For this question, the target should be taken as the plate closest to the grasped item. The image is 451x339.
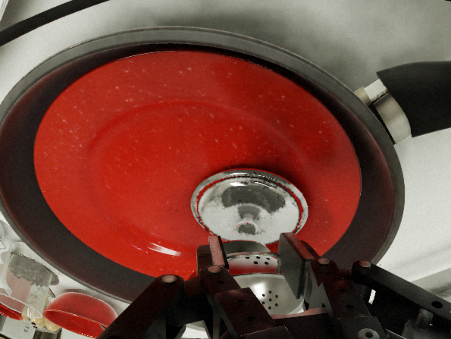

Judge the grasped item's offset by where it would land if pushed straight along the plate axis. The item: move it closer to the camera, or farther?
Closer

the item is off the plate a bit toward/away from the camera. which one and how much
away, 19.7 mm

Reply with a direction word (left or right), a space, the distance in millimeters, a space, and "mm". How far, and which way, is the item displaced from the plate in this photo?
right 38.5 mm

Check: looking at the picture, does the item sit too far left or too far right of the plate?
Too far right

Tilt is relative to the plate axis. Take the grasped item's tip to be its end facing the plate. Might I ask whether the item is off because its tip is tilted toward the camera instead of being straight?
No

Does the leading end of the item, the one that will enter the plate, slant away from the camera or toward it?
away

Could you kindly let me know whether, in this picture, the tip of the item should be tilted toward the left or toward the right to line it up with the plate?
The tip should be tilted toward the right.
